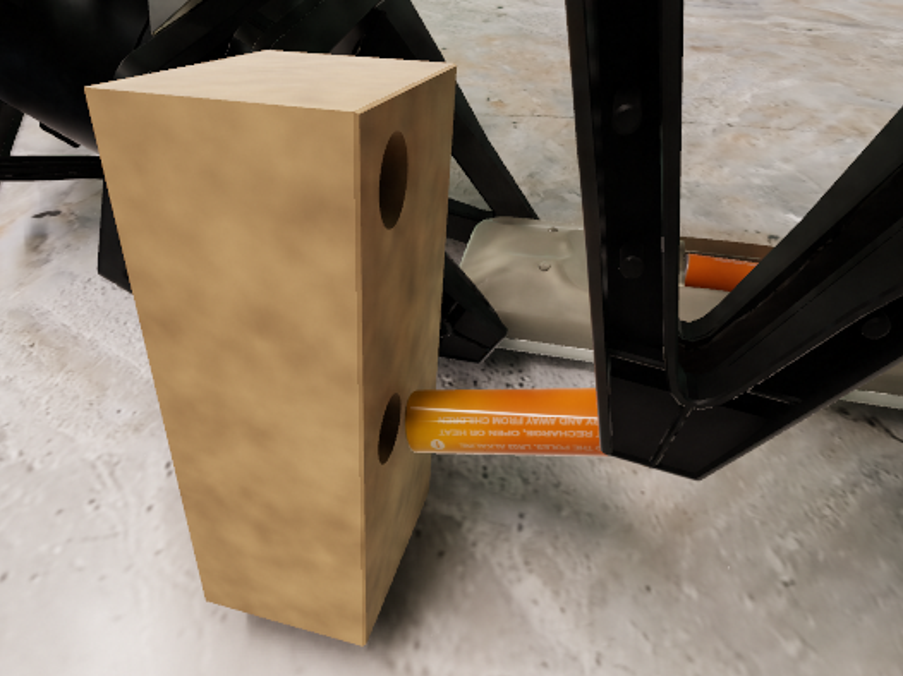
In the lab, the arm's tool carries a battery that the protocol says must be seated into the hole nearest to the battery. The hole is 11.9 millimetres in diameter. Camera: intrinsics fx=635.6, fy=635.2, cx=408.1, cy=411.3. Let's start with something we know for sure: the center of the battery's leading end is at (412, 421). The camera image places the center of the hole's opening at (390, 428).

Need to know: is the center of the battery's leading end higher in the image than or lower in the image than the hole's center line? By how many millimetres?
Higher, 1.9 mm
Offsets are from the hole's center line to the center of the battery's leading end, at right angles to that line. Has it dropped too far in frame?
No
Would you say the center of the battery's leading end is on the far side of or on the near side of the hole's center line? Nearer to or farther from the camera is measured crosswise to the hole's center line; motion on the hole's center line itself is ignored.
Far side
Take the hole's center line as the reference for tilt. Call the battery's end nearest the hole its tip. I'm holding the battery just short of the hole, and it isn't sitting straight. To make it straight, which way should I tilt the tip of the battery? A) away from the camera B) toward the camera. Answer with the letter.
B
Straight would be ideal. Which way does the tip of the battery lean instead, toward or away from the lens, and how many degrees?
Away from the lens, 8°
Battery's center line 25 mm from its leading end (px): (567, 422)
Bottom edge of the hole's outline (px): (382, 464)
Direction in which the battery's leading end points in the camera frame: [-0.94, 0.00, 0.34]
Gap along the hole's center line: 2.9 mm
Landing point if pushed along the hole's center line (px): (395, 418)
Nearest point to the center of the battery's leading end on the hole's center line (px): (407, 432)
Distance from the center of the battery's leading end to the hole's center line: 2.8 mm
